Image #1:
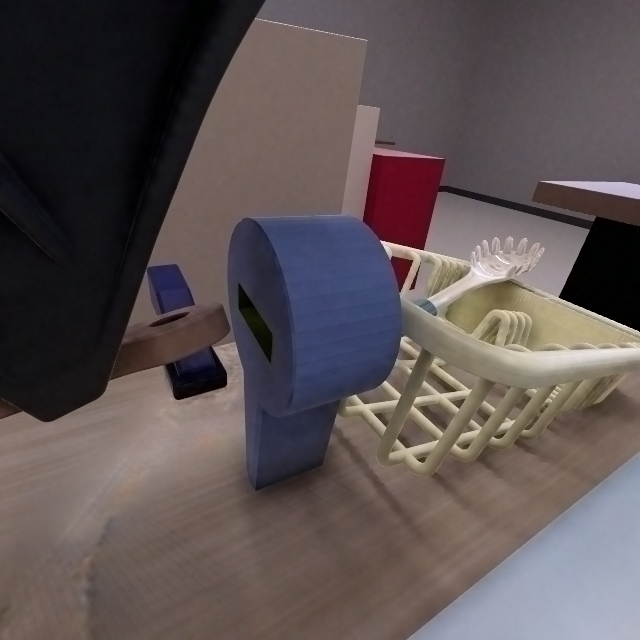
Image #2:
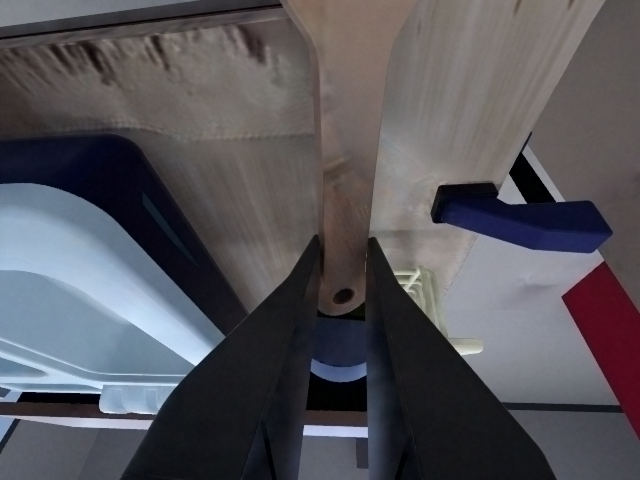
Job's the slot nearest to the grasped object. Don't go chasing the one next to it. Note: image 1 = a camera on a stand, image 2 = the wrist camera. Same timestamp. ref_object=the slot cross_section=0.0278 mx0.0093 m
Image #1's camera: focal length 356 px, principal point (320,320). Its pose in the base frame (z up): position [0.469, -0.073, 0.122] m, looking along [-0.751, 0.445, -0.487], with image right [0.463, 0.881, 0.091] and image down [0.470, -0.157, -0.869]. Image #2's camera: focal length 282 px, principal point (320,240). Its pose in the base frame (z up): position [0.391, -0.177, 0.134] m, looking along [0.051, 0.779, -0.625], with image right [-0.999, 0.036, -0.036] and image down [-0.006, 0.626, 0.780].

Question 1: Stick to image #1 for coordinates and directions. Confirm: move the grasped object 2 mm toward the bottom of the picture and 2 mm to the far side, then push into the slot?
Not yet. Swing the grasped object's back end 10° toward the top of the picture and 7° to the near side, pivoting on its leading end. Twist it 24° clockwise, as seen from its back end. Then make that move, and push it straight in.
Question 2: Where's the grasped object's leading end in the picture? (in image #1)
(226,315)
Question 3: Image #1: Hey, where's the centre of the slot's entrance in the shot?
(253,320)
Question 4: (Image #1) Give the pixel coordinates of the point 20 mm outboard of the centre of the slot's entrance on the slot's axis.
(175,332)
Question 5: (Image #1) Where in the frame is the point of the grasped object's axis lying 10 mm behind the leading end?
(187,328)
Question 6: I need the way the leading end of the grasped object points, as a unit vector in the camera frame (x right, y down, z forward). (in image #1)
[0.88, -0.33, 0.33]
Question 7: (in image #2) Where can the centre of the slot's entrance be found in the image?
(340,309)
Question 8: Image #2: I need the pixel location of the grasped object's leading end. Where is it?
(340,308)
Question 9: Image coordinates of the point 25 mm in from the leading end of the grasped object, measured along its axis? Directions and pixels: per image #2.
(342,271)
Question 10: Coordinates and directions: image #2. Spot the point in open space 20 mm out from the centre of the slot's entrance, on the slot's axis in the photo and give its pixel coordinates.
(341,290)
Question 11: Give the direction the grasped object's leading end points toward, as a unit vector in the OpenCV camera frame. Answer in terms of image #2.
[0.02, 0.78, 0.63]
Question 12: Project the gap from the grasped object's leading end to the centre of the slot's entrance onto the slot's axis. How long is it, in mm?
7 mm
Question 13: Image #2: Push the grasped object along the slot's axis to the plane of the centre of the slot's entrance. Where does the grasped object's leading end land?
(340,315)
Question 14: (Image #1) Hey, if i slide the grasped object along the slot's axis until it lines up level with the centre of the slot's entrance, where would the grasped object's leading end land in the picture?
(253,311)
